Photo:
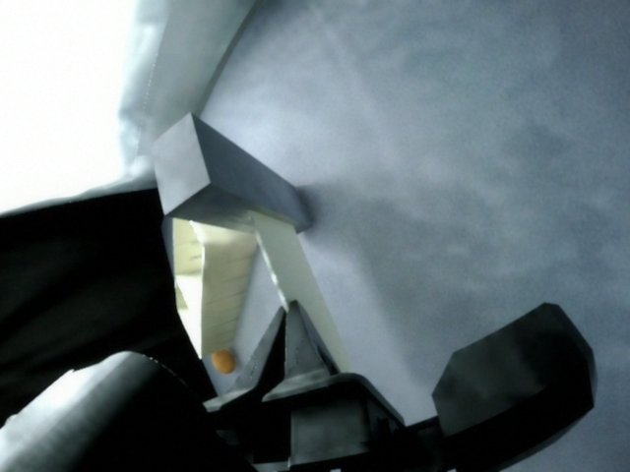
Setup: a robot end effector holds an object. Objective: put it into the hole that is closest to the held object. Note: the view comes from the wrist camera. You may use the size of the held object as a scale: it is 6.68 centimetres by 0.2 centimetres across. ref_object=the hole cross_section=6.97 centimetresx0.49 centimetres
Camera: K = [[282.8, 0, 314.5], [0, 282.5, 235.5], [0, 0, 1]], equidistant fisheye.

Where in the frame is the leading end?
(273, 219)
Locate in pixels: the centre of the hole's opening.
(257, 225)
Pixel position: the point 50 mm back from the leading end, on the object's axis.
(303, 292)
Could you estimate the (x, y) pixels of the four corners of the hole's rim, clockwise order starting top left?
(223, 219), (230, 215), (281, 229), (275, 232)
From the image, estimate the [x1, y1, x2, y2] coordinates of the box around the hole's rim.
[223, 215, 281, 232]
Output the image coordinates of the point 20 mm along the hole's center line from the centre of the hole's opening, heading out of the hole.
(268, 253)
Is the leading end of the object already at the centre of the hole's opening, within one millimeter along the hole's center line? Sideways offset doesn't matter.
yes
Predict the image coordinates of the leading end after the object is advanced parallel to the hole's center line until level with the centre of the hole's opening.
(273, 219)
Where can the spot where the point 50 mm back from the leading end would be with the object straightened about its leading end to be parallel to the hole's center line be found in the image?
(303, 291)
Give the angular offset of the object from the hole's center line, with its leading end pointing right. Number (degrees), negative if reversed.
1
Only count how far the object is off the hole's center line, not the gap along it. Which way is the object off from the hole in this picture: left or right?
right
